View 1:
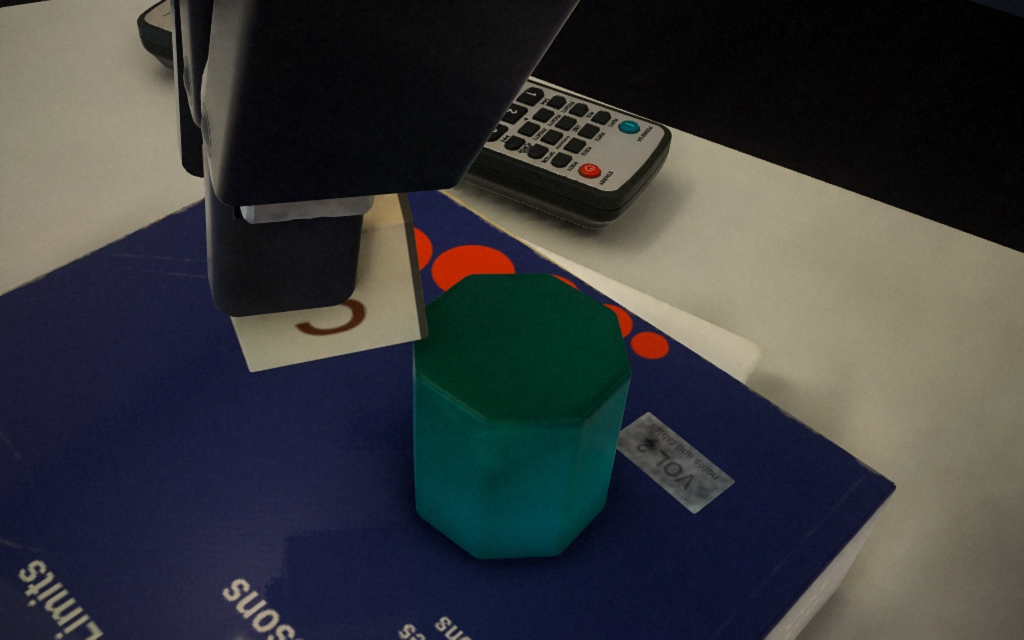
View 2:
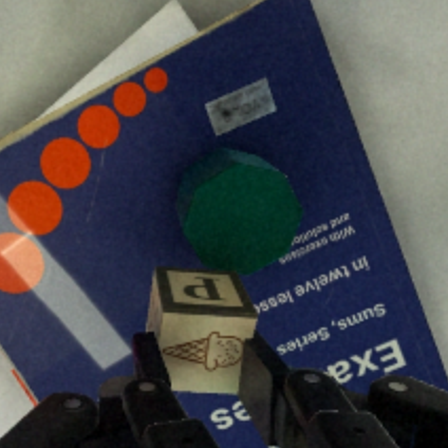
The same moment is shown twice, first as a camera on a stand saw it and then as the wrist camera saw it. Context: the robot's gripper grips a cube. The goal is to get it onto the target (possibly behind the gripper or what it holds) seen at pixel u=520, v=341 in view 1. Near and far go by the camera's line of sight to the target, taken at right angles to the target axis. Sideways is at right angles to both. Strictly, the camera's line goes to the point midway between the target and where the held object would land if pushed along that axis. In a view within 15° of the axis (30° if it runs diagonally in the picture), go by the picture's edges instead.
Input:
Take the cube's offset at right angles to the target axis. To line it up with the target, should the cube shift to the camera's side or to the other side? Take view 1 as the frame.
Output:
the camera's side

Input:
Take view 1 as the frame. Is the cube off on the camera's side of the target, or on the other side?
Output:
the other side

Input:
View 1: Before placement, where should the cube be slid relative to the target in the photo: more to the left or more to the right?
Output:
It should be slid more to the right.

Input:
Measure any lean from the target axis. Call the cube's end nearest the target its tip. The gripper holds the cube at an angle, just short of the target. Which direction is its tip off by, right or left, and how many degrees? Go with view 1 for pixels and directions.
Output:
Right, 5 degrees

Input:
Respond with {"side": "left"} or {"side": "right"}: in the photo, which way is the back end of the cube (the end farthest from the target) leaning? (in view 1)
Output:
{"side": "left"}

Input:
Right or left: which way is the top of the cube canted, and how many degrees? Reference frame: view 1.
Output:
Left, 5 degrees

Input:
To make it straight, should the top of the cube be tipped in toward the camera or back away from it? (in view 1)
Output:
It should be tipped 6 degrees back away from the camera.

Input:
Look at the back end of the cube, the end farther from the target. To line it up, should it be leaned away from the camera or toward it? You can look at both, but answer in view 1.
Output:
Away

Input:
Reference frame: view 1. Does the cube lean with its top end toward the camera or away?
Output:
toward
